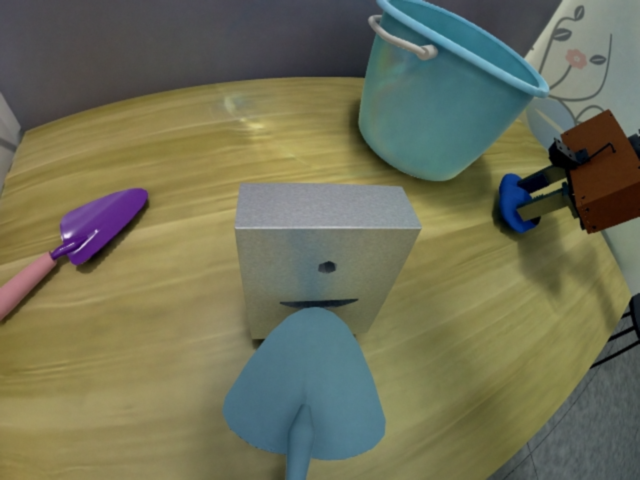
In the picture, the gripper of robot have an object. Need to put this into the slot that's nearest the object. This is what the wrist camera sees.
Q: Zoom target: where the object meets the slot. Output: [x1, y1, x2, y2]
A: [170, 230, 420, 480]
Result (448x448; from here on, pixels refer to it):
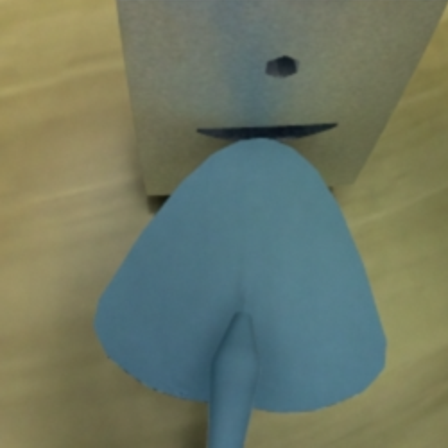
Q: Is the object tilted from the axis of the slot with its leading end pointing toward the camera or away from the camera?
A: Away
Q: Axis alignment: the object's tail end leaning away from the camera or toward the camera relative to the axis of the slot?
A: Toward
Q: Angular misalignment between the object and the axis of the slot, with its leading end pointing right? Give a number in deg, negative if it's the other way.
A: 11
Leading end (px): [267, 140]
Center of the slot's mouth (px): [267, 134]
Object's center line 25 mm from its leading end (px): [259, 199]
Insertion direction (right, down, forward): [-0.12, -0.73, 0.67]
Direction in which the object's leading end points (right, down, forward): [0.09, -0.57, 0.82]
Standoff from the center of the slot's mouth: 2.0 mm
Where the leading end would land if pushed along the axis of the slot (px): [266, 134]
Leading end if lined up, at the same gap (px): [268, 139]
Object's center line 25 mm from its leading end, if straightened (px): [276, 207]
